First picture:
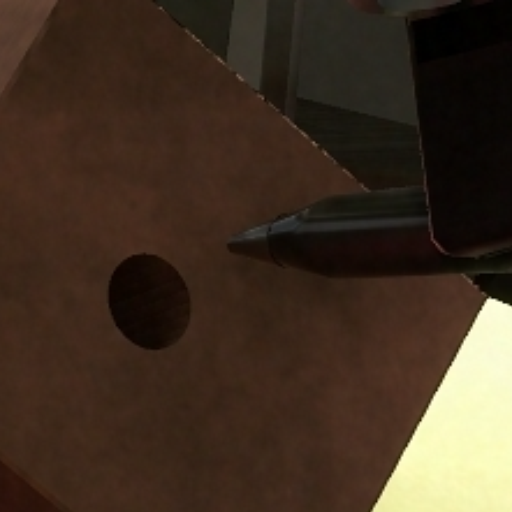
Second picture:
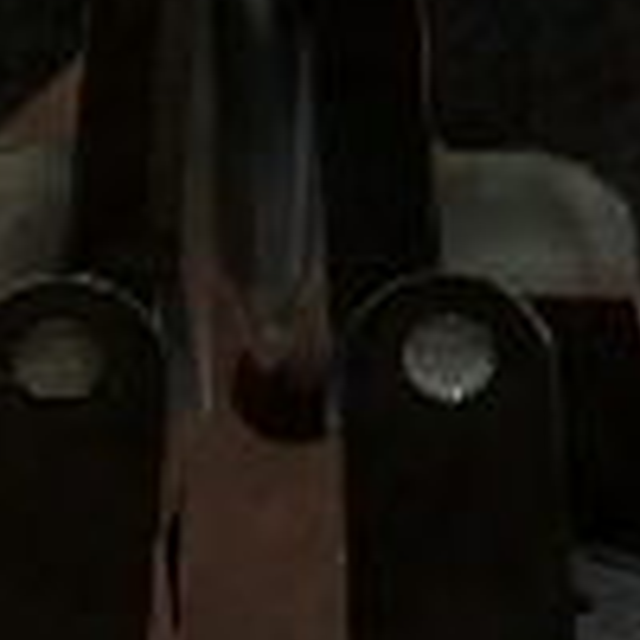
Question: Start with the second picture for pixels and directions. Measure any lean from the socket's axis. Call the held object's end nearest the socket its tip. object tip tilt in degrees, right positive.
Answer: 7.6
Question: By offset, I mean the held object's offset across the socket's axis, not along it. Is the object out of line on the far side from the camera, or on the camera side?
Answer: On the camera side, 4 mm.
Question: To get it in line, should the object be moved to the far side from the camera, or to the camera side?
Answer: To the far side from the camera, 4 mm.
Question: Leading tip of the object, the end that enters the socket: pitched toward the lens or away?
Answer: Toward the lens
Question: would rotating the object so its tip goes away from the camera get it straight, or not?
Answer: yes
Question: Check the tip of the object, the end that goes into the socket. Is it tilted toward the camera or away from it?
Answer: Toward the camera
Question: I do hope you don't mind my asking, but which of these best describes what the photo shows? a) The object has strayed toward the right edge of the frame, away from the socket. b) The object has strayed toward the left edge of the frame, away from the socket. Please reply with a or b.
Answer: b
